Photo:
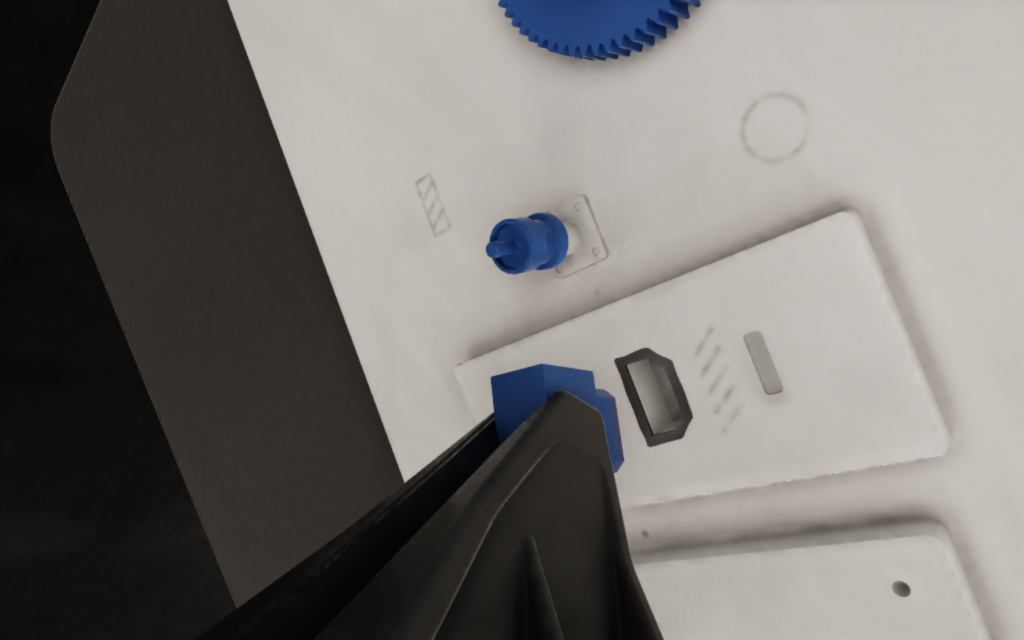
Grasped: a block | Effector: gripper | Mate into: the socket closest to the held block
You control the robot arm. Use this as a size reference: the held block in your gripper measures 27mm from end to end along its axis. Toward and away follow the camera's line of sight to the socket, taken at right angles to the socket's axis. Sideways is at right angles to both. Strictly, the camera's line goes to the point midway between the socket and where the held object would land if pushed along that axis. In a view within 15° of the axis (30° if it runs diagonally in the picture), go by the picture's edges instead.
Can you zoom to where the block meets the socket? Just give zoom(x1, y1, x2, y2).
zoom(510, 300, 730, 520)
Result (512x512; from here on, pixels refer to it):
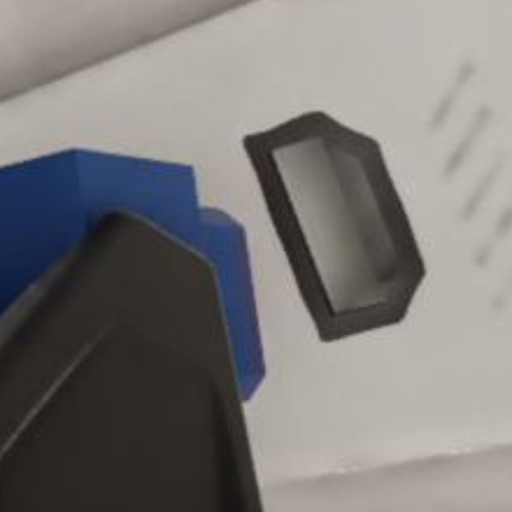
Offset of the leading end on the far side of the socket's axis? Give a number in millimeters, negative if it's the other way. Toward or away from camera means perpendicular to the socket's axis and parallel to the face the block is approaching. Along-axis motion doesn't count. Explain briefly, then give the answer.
Leading end at (216, 306), socket at (338, 223)
Gap along the axis ≈ 31.7 mm
Pushed straight in, it lands at (370, 210)
Its miss has a component of 33.9 px to the near side
Scale that way ≈ 8.47 px/mm
Offset = 33.9 / 8.47 = 4.0 mm
Answer: -4.0
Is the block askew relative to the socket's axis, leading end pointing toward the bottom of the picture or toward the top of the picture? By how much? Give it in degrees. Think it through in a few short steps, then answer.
Leading end at (216, 306)
10 mm back along its center line: (152, 305)
If it were straight, that would be at (155, 344)
The difference has a component of 35.0 px toward the top of the picture
At about 12.45 px/mm, that's 35.0 / 12.45 = 2.8 mm
Its tail end leans asin(2.8 / 10) = 16° that way, so its leading end points toward the bottom of the picture
Answer: down, 16°
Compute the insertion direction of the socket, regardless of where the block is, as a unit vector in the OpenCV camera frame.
[0.60, -0.18, 0.78]
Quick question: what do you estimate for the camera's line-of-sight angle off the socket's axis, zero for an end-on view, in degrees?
31°
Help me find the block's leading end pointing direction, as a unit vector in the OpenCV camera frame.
[0.62, 0.14, 0.77]
